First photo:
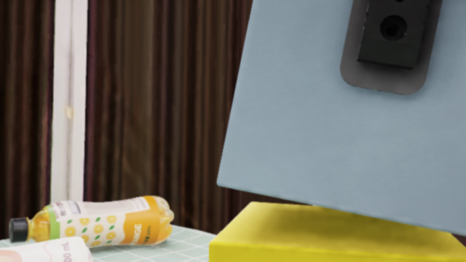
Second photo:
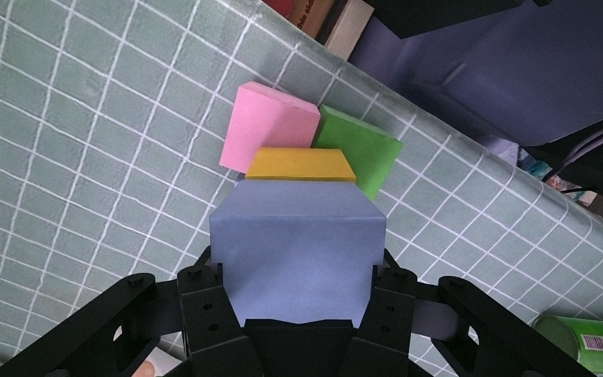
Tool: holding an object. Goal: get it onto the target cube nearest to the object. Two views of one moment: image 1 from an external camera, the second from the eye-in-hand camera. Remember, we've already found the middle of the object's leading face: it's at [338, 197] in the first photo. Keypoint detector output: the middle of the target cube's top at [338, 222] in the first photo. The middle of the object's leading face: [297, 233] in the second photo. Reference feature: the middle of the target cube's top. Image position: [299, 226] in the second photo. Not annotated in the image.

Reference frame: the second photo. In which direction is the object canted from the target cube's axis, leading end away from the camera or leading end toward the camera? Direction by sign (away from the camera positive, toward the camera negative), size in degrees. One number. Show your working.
Leading end at [297, 233]
50 mm back along its center line: [297, 272]
If it were straight, that would be at [297, 286]
The difference has a component of 13.4 px toward the camera
At about 1.67 px/mm, that's 13.4 / 1.67 = 8.0 mm
Its tail end leans asin(8.0 / 50) = 9° that way, so its leading end points away from the camera
So: 9
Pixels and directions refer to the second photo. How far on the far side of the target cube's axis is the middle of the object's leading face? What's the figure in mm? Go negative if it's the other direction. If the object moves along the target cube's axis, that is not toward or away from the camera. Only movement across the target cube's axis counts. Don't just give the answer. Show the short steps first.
The second photo: leading end at [297, 233], target cube at [299, 226]
The first photo: leading end at [338, 197], target cube at [338, 222]
Let g be the gap along the axis, d the offset away from the second photo's camera, and s the offset to the right in the second photo
s ≈ -1.7 mm
In the second photo it looks 4.3 mm out along the axis: 0.5 g + 0.87 d + 0.01 s = 4.3
In the first photo it looks 8.6 mm out along the axis: 0.98 g - 0.01 d - 0.18 s = 8.6
Solving: g = 8.5 mm, d = 0.1 mm
So: 0.1
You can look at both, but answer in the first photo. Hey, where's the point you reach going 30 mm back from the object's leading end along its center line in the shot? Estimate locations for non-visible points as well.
[355, 109]
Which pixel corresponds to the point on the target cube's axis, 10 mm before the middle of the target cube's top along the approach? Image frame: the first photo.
[338, 193]
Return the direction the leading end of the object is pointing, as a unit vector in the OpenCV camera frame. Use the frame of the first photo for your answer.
[-0.19, 0.98, 0.03]
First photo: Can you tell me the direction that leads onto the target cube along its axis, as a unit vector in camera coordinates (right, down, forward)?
[-0.03, 1.00, 0.01]
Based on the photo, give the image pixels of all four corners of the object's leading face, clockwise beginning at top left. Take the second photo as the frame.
[241, 178], [354, 181], [347, 282], [243, 280]
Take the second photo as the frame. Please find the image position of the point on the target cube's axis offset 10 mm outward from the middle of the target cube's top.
[299, 234]
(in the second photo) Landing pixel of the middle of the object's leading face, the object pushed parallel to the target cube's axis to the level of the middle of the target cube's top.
[296, 226]
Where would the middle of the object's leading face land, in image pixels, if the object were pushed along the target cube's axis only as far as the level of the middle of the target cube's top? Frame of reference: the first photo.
[337, 221]
